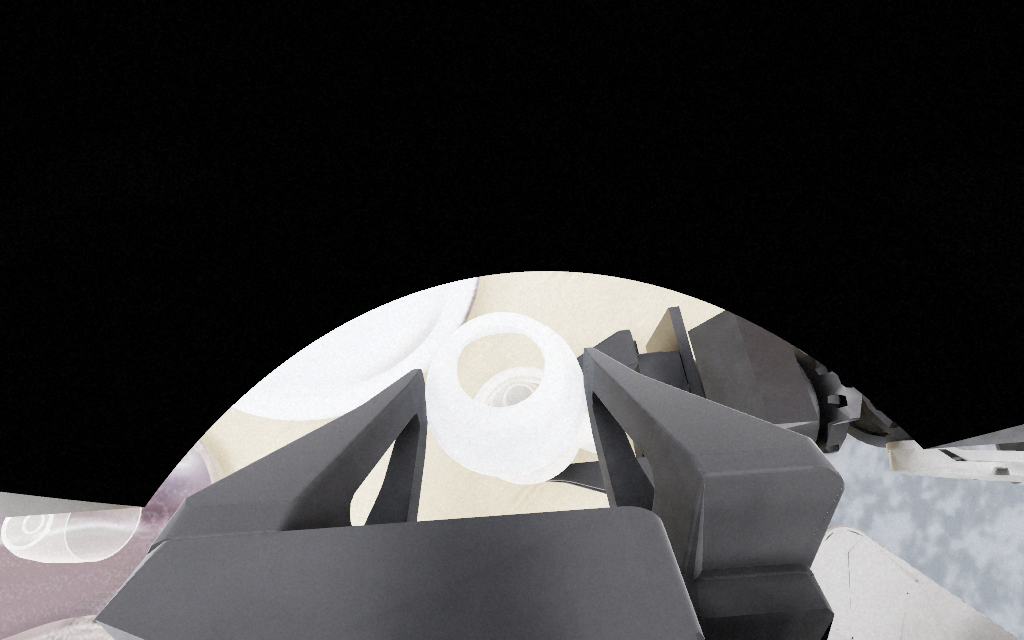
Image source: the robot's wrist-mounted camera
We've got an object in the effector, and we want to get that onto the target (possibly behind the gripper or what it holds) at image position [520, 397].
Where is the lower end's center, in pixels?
(505, 394)
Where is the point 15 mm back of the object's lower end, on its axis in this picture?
(502, 376)
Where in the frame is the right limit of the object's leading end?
(585, 393)
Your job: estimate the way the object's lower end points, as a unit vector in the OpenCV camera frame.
[0.05, 0.51, 0.86]
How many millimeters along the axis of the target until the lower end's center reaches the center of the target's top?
Can't tell exactly when looking along the axis: probably 12 to 29 mm. A side view would settle it.
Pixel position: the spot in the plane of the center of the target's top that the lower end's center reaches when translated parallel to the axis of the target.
(507, 405)
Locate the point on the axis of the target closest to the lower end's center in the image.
(520, 386)
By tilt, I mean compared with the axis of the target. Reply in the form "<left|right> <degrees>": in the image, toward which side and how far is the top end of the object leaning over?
left 2
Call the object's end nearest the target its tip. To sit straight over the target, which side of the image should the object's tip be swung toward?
Left
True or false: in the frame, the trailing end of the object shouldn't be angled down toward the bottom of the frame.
False
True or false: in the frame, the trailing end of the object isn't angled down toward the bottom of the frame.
True
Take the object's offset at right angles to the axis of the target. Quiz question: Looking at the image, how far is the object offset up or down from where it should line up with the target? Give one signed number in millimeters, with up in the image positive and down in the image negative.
-3 mm
